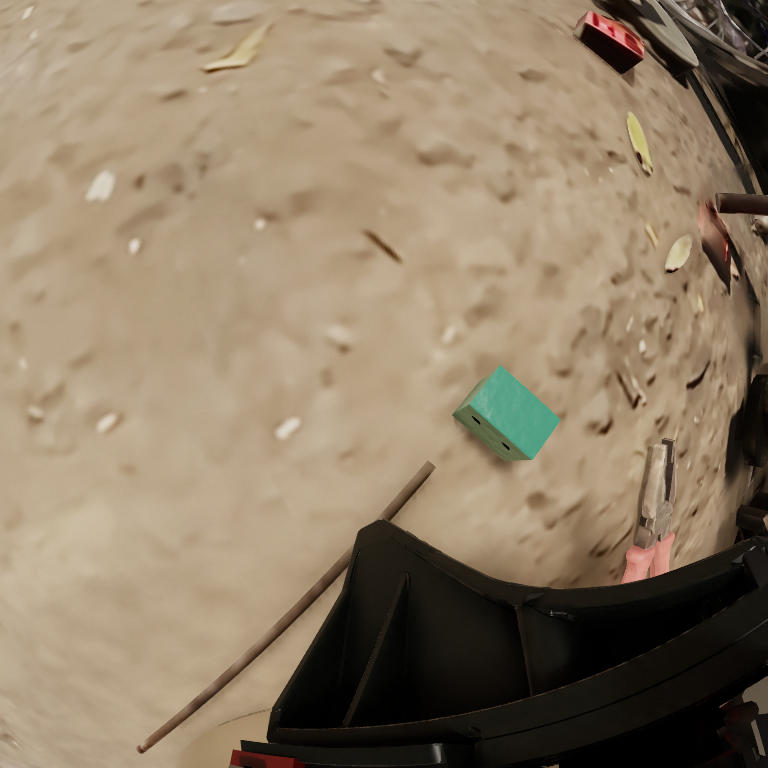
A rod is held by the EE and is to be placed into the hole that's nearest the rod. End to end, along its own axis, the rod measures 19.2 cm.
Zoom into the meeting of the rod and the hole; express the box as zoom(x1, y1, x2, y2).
zoom(360, 400, 500, 540)
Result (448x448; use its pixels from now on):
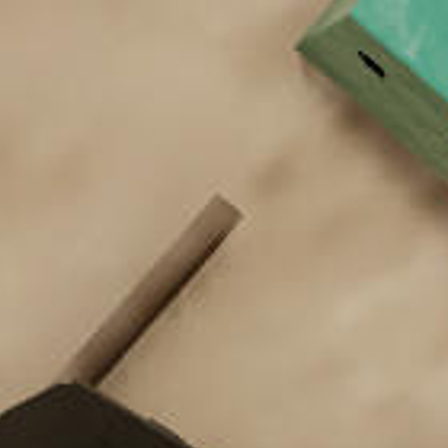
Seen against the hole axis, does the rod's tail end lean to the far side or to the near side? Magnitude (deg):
5 degrees to the near side
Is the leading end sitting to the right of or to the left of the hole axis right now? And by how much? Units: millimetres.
1.7 mm left
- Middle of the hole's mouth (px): [370, 63]
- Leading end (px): [233, 207]
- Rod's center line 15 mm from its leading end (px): [147, 305]
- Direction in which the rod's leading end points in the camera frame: [0.66, -0.70, 0.25]
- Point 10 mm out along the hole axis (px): [318, 128]
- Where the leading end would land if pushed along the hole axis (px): [359, 54]
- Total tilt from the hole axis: 5 degrees
